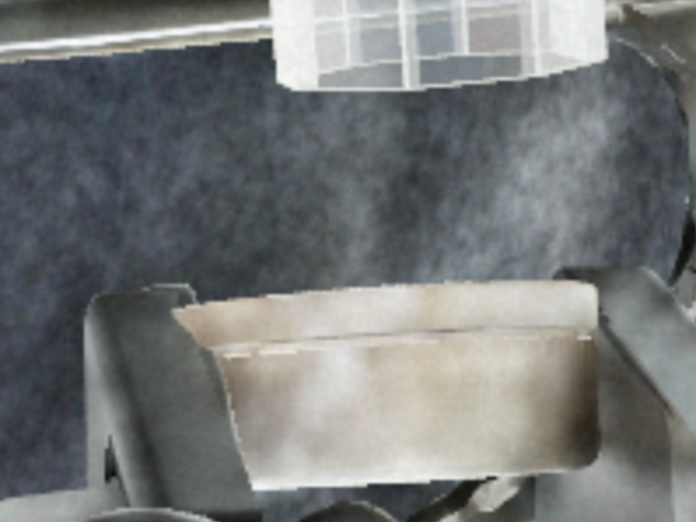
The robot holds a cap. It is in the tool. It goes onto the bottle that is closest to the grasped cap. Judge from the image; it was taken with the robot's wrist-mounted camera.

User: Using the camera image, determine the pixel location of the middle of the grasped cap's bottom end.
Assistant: x=377, y=300
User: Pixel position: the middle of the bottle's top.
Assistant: x=438, y=70
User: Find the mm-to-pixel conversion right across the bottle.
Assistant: 14.4
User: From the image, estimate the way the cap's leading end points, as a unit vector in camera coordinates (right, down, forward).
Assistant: [-0.06, -1.00, 0.08]
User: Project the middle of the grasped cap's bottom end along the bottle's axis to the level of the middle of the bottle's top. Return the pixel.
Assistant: x=362, y=96
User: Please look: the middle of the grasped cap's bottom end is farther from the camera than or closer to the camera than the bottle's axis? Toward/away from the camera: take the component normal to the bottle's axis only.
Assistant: Closer
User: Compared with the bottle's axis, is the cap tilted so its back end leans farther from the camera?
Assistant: No
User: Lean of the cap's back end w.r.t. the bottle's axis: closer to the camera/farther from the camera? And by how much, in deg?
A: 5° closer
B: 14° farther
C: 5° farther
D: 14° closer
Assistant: D
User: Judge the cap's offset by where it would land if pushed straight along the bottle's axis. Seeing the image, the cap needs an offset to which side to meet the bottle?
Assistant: The right
